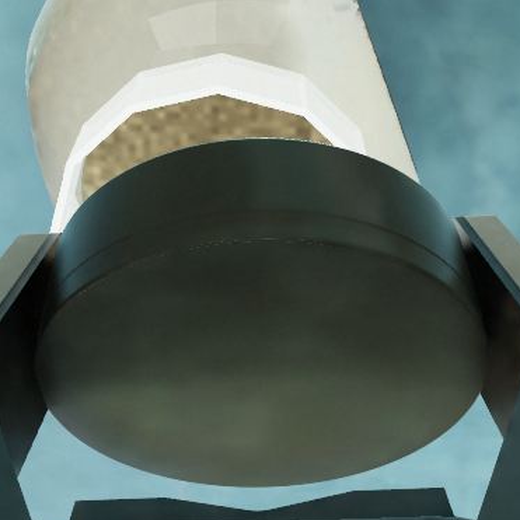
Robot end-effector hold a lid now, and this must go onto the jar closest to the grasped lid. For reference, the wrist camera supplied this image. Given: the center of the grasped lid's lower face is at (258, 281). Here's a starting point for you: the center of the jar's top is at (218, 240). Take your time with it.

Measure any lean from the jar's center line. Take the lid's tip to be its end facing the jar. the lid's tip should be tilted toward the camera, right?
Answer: no
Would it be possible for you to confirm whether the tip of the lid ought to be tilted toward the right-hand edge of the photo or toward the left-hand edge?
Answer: It ought to be tilted toward the right-hand edge.
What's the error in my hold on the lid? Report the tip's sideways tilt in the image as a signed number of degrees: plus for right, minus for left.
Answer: -2°
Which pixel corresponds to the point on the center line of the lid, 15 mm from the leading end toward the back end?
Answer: (261, 370)
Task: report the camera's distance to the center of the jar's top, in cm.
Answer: 14.5 cm
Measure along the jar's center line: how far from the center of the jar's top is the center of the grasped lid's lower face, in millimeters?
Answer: 10.7 mm
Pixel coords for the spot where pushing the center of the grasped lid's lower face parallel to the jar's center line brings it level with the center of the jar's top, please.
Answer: (258, 241)
